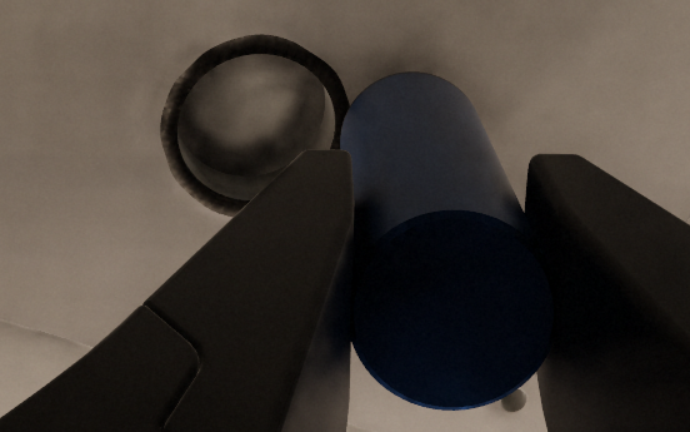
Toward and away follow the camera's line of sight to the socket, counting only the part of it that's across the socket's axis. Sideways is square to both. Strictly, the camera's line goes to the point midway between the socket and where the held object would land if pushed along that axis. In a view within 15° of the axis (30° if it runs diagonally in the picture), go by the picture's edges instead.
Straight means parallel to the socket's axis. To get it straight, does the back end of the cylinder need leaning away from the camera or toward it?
Away from the camera

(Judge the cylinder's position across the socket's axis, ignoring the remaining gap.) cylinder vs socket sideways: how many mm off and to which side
16 mm, right

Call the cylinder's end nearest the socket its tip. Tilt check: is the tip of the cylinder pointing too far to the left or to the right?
right

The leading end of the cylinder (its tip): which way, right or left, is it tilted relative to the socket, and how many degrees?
Right, 6°

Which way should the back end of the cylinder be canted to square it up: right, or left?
It should be canted right.
